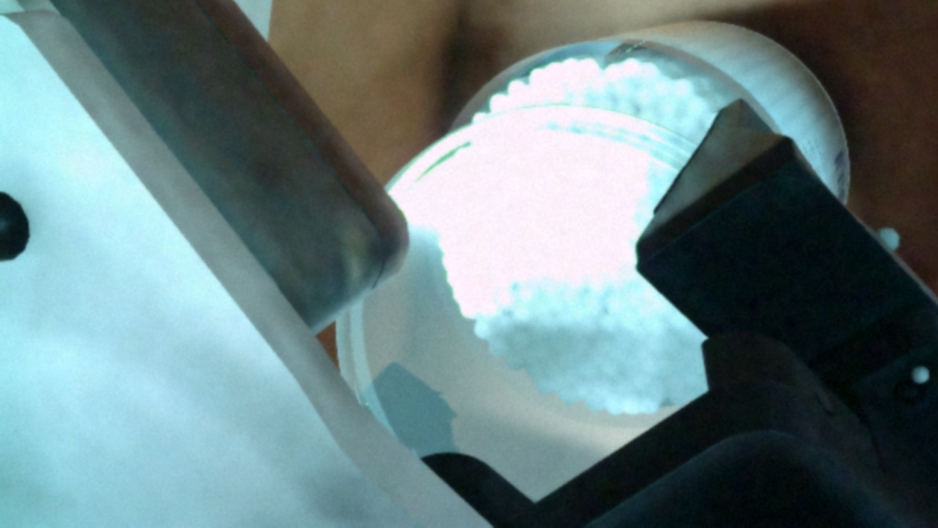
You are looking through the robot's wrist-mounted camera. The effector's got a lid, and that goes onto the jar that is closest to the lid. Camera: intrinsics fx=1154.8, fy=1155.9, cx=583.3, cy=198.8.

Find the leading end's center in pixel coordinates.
(572, 347)

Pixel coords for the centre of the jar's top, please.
(604, 241)

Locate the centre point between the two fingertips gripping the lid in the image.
(570, 274)

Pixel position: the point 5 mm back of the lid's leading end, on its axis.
(563, 358)

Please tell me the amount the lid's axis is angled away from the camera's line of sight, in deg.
26°

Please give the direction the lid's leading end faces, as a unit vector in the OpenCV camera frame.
[0.27, -0.22, 0.94]

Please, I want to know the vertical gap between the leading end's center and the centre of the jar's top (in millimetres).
33.6 mm

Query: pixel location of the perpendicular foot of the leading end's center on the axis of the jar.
(542, 287)

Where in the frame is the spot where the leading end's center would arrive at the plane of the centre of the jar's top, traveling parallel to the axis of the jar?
(630, 292)

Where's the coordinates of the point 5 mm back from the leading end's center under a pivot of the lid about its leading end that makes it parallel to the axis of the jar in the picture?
(562, 357)

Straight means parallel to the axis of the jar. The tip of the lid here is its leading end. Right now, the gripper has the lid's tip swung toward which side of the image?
Left

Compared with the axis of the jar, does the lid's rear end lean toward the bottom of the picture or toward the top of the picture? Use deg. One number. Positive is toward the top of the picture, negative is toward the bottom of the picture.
-1

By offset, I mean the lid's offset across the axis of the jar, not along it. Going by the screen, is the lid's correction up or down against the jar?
The correction is up on the screen.

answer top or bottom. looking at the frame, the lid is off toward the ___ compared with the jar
bottom
